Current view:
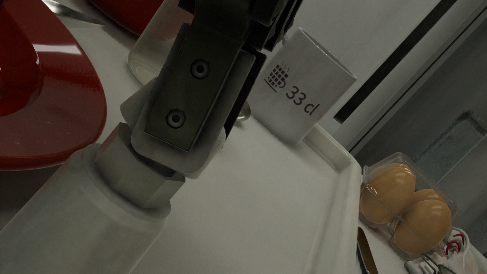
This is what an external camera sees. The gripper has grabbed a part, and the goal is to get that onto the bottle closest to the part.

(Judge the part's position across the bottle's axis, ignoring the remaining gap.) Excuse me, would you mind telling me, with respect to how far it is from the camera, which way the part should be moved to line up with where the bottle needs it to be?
Nearer the camera
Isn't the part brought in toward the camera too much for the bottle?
No
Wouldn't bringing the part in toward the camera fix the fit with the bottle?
Yes
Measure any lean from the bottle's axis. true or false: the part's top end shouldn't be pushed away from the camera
true
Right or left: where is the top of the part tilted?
right
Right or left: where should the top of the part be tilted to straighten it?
left
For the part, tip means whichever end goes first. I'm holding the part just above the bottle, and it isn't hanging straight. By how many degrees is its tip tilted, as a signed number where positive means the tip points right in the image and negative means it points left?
-4.1°
